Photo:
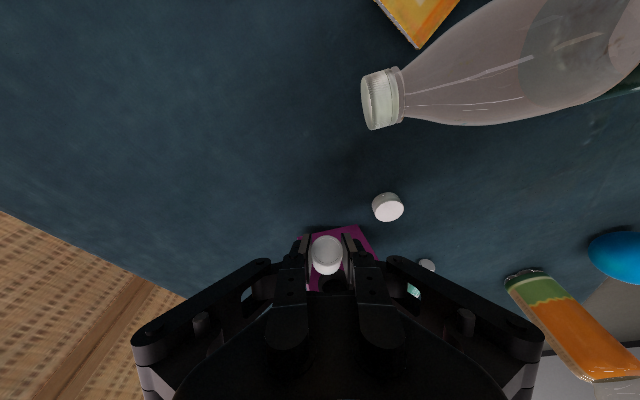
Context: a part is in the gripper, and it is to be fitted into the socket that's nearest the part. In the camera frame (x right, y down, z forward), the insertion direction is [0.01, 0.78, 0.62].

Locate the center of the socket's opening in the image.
(335, 284)

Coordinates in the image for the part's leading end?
(326, 259)

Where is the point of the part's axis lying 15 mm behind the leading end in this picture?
(326, 254)

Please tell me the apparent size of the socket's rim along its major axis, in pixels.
29

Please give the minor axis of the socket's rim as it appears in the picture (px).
27

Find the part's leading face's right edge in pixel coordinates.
(340, 261)

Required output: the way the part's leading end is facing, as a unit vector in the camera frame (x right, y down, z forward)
[0.02, 0.57, 0.82]

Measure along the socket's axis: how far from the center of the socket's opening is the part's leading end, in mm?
24 mm

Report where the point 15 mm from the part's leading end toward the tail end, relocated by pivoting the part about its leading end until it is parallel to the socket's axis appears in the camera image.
(326, 249)

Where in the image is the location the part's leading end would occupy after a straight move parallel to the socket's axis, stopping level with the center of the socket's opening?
(326, 274)

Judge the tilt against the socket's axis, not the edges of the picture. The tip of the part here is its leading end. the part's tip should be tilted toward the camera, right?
yes

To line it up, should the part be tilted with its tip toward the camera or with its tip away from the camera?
Tilt it 16.7° with its tip toward the camera.

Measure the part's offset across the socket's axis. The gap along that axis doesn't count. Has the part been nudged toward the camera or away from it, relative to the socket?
Away from it

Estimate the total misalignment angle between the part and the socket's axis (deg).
16.7
